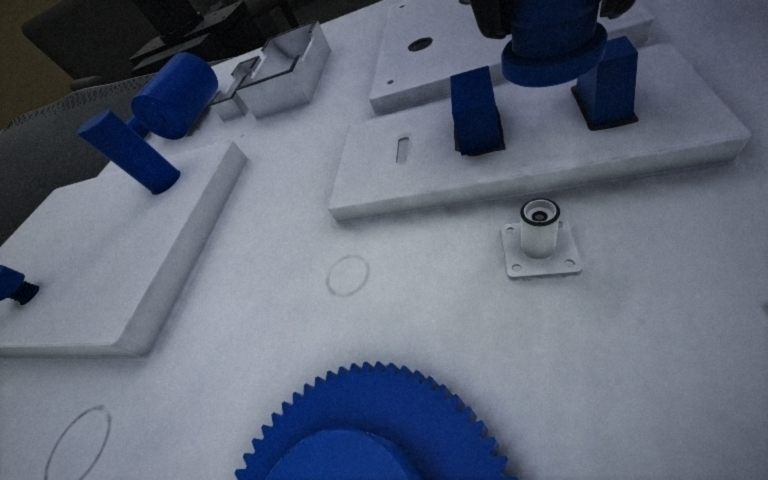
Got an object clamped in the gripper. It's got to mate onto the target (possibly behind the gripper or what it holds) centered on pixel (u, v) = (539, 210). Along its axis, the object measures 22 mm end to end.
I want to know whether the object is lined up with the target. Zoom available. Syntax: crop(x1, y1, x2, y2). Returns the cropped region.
crop(340, 0, 660, 320)
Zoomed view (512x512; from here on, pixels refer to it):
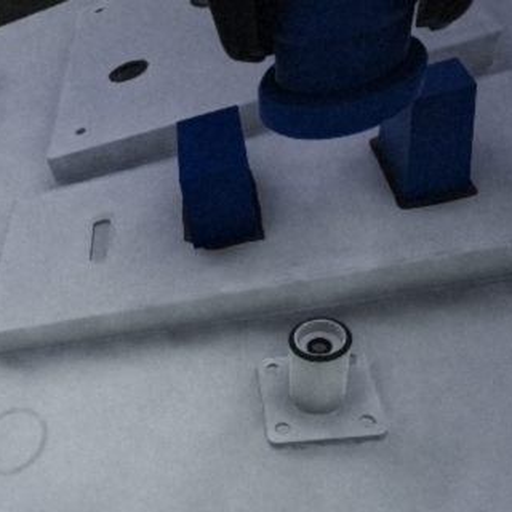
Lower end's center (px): x=336, y=101
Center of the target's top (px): x=319, y=337
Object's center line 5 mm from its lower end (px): x=339, y=48
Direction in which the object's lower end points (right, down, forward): [0.33, 0.59, 0.74]
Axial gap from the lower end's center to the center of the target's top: 32.8 mm
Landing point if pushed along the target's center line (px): x=323, y=316
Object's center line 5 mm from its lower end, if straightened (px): x=339, y=49
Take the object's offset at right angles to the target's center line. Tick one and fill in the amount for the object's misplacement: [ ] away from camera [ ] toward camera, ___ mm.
Away from camera, 4.0 mm
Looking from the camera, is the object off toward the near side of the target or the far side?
Far side
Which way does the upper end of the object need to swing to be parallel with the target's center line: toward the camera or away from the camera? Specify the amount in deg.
Toward, 2°
